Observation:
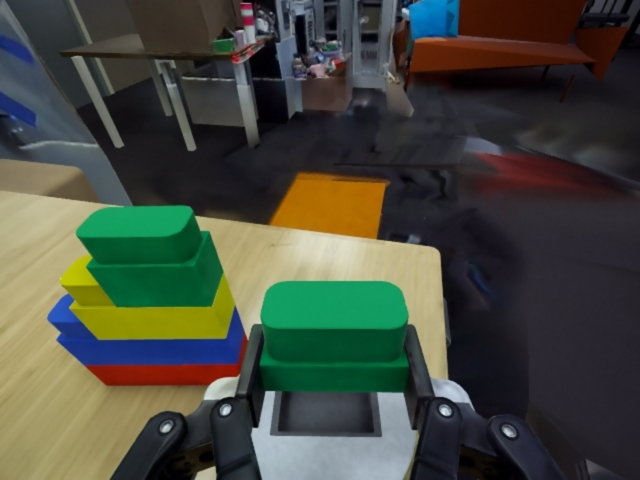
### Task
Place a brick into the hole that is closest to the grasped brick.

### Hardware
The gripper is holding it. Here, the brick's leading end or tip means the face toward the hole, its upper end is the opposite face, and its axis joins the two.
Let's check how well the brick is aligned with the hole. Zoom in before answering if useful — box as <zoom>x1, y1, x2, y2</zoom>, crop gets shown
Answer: <zoom>210, 200, 490, 480</zoom>
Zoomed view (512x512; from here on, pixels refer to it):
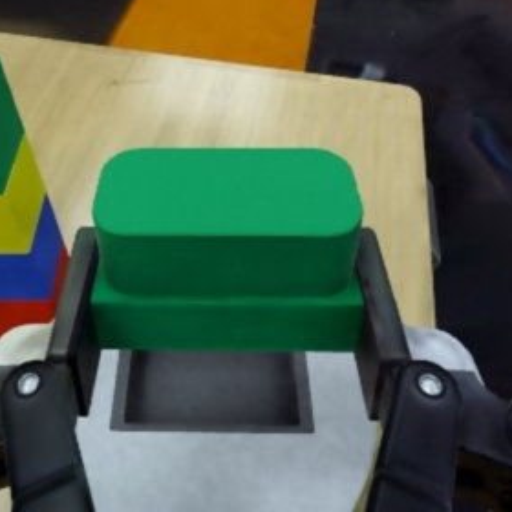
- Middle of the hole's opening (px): (211, 376)
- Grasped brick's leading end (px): (226, 295)
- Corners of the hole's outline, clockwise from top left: (133, 332), (291, 333), (300, 425), (123, 423)
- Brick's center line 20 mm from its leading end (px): (226, 244)
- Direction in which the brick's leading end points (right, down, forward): [0.03, 0.84, 0.54]
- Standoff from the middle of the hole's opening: 93 mm
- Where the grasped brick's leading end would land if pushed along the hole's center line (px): (227, 417)
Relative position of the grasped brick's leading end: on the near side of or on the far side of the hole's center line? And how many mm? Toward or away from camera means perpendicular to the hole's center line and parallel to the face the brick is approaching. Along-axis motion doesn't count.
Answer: Near side, 15 mm
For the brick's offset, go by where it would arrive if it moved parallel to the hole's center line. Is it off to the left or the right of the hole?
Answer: right
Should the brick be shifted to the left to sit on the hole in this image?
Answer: Yes
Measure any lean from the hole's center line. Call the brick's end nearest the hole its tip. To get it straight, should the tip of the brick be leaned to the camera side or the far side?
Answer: Lean it 9° to the far side.
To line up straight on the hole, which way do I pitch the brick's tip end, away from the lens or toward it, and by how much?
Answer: Away from the lens, 9°
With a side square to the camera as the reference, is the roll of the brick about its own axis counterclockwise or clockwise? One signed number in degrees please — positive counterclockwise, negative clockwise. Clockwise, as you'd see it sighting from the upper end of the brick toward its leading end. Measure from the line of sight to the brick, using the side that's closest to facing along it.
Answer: 0
